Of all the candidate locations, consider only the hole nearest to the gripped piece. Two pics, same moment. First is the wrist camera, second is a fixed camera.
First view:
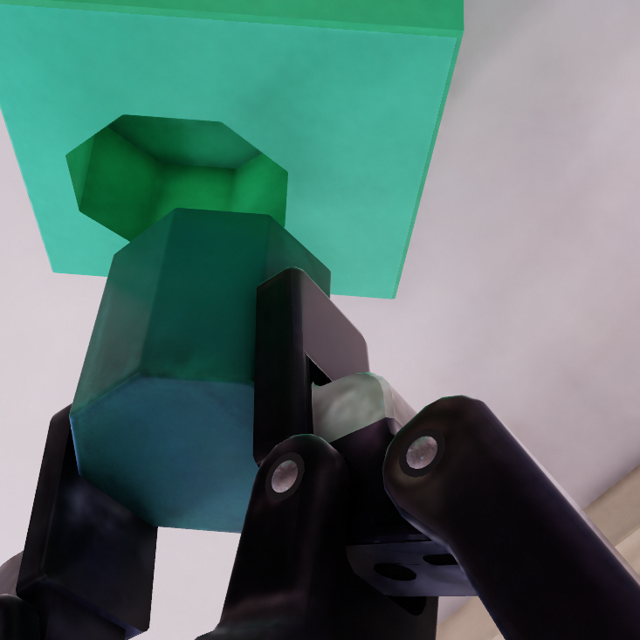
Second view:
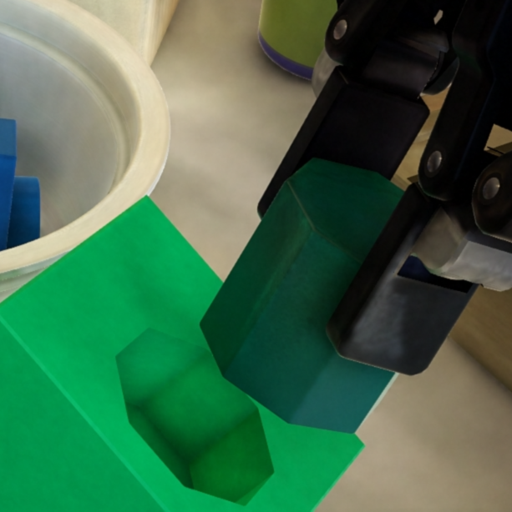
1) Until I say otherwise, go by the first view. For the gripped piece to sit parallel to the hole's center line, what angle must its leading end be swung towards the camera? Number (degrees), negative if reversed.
16
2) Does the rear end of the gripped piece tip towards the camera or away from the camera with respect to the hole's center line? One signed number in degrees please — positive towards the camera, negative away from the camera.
16
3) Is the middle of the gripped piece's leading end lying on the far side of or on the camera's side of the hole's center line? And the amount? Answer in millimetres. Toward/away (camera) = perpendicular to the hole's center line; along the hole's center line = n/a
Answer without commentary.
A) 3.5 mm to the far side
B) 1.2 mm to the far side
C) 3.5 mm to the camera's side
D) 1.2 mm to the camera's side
A
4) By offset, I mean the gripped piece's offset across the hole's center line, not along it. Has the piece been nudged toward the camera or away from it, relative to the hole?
Away from it
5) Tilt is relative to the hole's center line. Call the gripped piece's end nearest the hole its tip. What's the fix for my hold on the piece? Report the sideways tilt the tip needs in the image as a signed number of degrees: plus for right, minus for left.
-2°
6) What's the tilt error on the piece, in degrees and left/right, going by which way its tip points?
2° right
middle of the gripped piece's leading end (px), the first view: [222, 294]
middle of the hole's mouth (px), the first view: [179, 192]
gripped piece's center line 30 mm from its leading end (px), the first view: [203, 418]
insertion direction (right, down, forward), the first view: [0.08, -0.88, 0.46]
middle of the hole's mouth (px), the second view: [195, 415]
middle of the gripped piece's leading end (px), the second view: [288, 365]
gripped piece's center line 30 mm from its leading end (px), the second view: [358, 256]
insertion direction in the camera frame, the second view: [-0.63, 0.57, 0.52]
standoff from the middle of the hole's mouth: 18.9 mm
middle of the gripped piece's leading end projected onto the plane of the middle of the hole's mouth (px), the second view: [228, 413]
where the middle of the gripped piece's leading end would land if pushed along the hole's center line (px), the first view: [232, 211]
